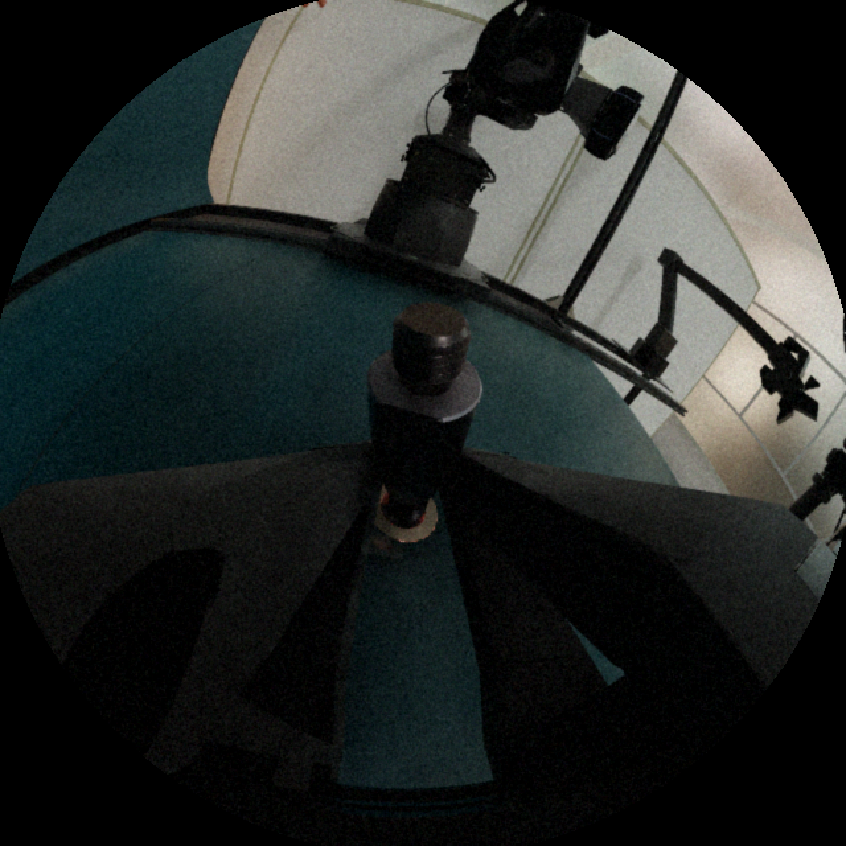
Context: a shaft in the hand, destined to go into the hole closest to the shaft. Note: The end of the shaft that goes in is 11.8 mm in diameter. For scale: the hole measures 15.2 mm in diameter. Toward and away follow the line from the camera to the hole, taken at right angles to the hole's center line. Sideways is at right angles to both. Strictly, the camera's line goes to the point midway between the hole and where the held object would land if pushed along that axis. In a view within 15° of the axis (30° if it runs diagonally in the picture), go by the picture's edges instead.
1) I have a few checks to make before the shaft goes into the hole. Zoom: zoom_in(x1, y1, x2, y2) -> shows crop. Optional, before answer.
zoom_in(360, 410, 510, 560)
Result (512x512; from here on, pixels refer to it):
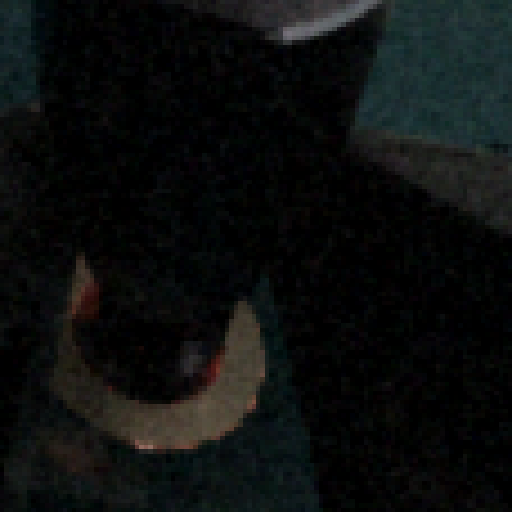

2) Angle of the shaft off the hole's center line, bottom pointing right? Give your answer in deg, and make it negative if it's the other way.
10

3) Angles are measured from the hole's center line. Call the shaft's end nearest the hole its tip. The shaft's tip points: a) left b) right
b

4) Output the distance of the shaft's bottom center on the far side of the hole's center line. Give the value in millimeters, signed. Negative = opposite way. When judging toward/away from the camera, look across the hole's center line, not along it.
-1.9

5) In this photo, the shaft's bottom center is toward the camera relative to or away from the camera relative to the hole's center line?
Toward

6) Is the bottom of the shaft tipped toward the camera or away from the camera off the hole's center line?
Away

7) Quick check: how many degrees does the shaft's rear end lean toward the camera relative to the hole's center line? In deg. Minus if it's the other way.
15

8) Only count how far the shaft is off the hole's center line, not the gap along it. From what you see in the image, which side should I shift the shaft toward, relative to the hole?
The left

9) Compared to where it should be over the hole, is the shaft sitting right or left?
right
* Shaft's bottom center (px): (164, 330)
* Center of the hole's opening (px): (148, 334)
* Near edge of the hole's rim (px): (112, 389)
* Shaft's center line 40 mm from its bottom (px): (200, 72)
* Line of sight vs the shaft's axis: 23°
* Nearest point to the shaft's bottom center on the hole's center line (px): (163, 311)
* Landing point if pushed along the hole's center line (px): (149, 353)
